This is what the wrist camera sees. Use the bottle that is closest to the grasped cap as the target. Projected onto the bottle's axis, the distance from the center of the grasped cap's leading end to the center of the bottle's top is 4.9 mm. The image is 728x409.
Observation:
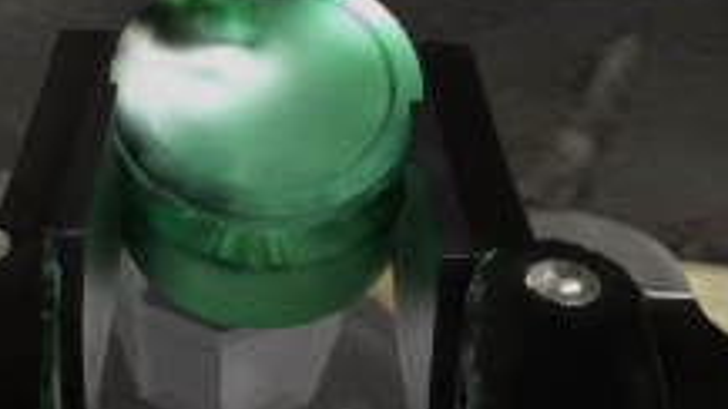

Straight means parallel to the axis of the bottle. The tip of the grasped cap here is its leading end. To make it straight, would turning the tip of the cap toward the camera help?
Yes
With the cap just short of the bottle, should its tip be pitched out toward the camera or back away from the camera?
Out toward the camera
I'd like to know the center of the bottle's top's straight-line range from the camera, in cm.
14.9 cm
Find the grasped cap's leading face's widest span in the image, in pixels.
295 px
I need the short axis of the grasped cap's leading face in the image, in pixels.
257 px
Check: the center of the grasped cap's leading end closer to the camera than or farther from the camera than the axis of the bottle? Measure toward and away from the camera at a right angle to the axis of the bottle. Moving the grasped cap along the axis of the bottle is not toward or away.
farther
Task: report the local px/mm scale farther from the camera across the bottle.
8.0
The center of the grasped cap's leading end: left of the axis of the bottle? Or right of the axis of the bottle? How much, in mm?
right, 4 mm
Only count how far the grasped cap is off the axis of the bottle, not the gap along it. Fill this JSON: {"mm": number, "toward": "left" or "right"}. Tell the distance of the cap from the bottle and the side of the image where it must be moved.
{"mm": 4, "toward": "left"}
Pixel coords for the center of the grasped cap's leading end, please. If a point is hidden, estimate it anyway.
(258, 192)
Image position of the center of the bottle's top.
(224, 238)
